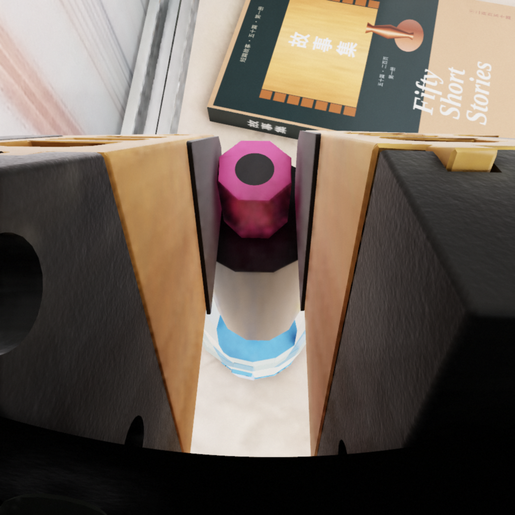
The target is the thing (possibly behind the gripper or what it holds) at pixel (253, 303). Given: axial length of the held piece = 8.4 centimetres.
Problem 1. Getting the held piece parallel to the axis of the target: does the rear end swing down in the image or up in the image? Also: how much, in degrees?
5.6 deg down
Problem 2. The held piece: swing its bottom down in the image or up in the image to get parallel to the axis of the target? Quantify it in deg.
5.6 deg up
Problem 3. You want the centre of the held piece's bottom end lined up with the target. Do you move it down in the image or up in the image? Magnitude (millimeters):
0.5 mm down
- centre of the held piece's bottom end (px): (258, 300)
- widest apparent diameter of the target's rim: 113 px
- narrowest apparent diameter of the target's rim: 110 px
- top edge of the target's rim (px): (254, 249)
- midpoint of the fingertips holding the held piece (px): (256, 164)
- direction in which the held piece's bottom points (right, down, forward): [0.01, 0.41, 0.91]
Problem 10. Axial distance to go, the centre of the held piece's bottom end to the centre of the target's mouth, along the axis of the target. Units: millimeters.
Can't tell exactly from nearly end-on: probably 0 to 15 mm. A side view would help.
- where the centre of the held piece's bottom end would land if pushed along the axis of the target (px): (258, 301)
